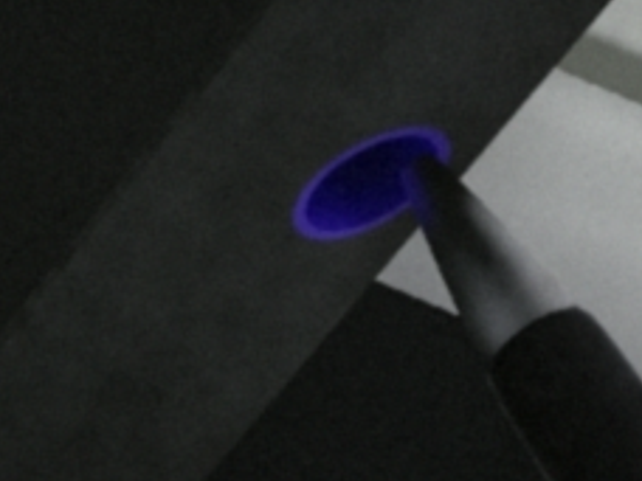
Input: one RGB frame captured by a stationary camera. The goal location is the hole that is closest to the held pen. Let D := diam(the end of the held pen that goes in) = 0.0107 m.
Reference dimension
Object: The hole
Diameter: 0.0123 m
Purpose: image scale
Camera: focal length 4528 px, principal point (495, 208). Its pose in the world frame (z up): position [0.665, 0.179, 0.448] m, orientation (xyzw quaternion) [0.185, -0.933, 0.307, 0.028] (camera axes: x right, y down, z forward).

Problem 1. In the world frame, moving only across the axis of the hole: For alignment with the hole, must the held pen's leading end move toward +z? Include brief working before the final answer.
Move to the right ≈ -3.9 mm, along [-0.61, -0.67, 0.42]
Move further from the camera ≈ 3.9 mm, along [-0.28, -0.31, -0.91]
z: -3.9 × 0.42 + 3.9 × -0.91 = -5.2 mm
So: no
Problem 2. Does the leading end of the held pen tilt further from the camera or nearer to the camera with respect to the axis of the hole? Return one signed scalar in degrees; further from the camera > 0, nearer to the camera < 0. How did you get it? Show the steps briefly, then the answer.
Leading end at (417, 166)
20 mm back along its center line: (544, 354)
If it were straight, that would be at (532, 358)
The difference has a component of 3.1 px further from the camera
At about 5.16 px/mm, that's 3.1 / 5.16 = 0.6 mm
Its back end leans asin(0.6 / 20) = 2° that way, so its leading end points nearer to the camera
So: -2
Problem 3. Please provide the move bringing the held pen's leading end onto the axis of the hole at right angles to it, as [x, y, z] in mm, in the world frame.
[1.3, 1.4, -5.2]
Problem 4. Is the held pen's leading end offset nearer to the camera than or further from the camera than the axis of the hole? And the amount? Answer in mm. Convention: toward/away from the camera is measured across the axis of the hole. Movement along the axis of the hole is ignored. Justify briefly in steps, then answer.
Leading end at (417, 166), hole at (372, 183)
Gap along the axis ≈ 2.8 mm
Pushed straight in, it lands at (402, 140)
Its miss has a component of 21.9 px nearer to the camera
Scale that way ≈ 5.59 px/mm
Offset = 21.9 / 5.59 = 3.9 mm
So: 3.9 mm nearer
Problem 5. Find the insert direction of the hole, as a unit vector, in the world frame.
[0.74, -0.68, 0.00]
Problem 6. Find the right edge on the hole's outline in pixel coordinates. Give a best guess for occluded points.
(436, 145)
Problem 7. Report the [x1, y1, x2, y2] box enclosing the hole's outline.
[305, 135, 438, 230]
